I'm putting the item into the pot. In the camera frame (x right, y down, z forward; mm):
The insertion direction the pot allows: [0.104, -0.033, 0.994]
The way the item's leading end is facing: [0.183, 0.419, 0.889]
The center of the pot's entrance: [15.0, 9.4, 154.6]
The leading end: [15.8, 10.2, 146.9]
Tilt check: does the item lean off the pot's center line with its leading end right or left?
right
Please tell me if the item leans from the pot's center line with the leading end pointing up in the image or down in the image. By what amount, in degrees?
27° down
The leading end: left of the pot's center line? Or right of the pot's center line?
right
